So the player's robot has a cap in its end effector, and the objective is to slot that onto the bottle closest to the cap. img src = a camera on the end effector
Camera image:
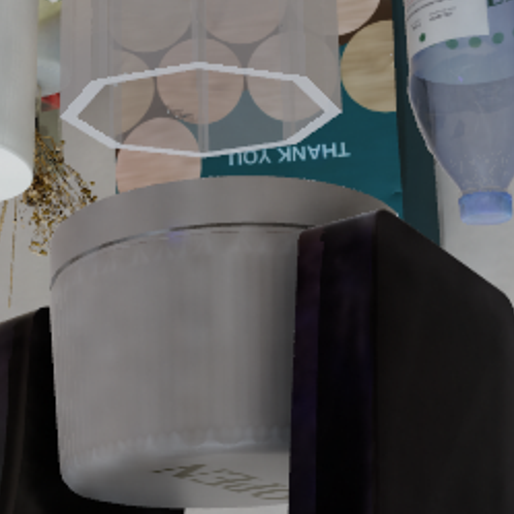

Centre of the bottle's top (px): (201, 114)
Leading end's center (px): (227, 241)
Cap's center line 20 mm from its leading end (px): (237, 469)
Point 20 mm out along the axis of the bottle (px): (205, 328)
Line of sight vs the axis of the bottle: 70 deg
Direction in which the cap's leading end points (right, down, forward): [-0.05, -0.94, 0.34]
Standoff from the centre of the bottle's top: 13 mm
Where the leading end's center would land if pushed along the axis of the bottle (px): (224, 105)
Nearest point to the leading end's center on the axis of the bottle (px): (204, 248)
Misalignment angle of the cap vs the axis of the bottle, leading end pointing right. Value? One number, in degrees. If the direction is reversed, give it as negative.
-1
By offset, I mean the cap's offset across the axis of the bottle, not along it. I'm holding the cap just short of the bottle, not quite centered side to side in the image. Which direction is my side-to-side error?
Rightward.
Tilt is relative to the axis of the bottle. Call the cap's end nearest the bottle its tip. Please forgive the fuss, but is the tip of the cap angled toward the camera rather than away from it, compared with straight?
No
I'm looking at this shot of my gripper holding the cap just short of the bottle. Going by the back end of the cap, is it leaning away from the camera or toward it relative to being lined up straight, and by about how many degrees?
Toward the camera, 5°
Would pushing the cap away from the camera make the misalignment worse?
No
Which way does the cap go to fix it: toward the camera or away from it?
Away from the camera, 2 mm.
